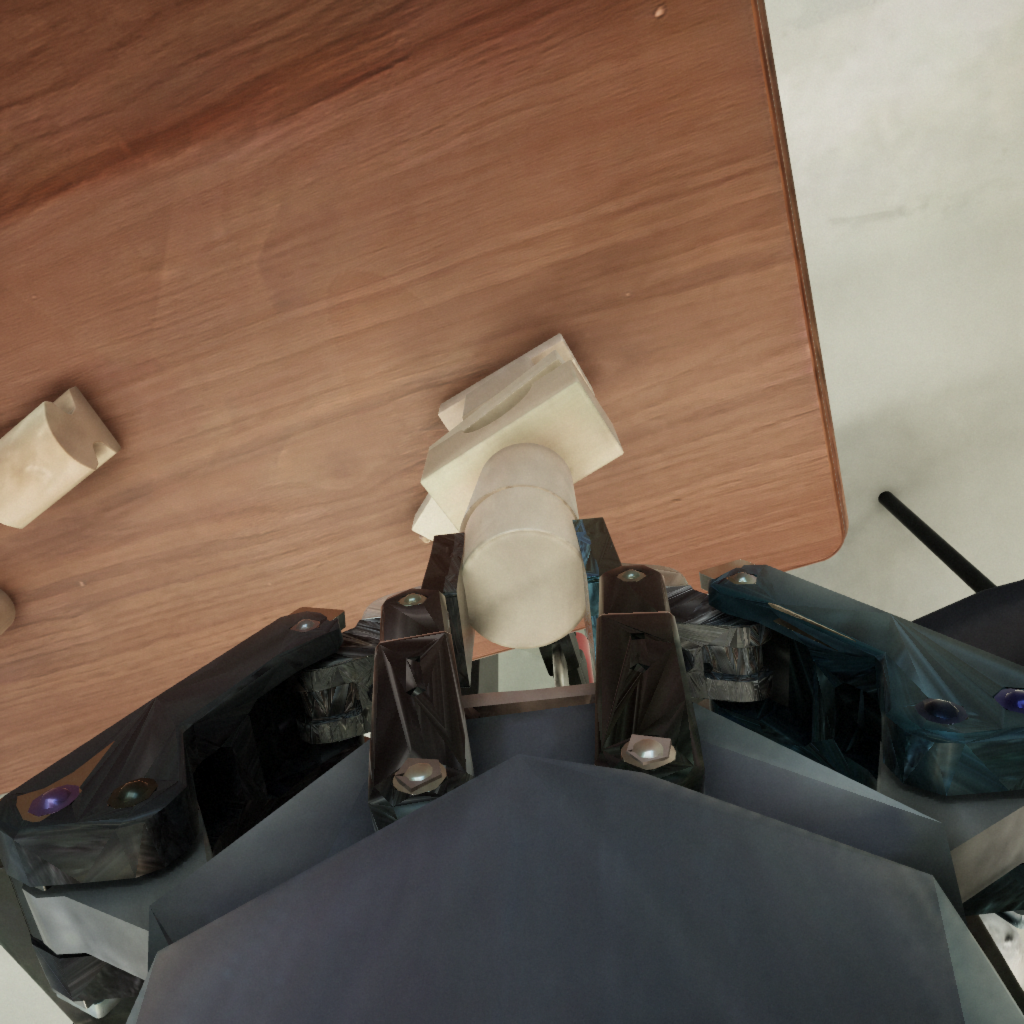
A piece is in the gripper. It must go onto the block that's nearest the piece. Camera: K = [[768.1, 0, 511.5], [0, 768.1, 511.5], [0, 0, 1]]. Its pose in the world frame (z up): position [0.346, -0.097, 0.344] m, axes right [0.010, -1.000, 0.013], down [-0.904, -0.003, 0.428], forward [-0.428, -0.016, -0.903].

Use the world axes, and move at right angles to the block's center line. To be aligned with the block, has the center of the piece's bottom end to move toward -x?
yes

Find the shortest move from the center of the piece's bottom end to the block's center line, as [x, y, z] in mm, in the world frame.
[-1.8, 0.2, 0.0]

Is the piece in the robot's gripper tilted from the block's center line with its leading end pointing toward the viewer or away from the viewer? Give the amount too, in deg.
away, 6°

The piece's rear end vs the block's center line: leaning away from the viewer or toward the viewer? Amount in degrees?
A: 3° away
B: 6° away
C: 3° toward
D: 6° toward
D

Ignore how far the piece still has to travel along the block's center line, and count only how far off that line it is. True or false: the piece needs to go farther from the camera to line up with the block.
True

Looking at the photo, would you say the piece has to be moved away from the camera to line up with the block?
Yes

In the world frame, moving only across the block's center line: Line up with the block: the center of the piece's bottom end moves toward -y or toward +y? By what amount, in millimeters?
+y, 0.2 mm
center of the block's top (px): (520, 541)
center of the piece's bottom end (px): (521, 540)
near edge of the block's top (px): (517, 484)
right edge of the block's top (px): (582, 538)
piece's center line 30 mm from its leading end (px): (525, 591)
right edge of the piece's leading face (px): (579, 537)
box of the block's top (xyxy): [458, 485, 582, 594]
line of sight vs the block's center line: 28°
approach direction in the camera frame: [-0.01, -0.43, 0.90]
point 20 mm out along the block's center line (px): (522, 582)
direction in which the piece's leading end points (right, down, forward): [-0.02, -0.33, 0.94]
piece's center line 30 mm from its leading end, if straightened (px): (524, 604)
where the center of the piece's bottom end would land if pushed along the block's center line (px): (521, 535)
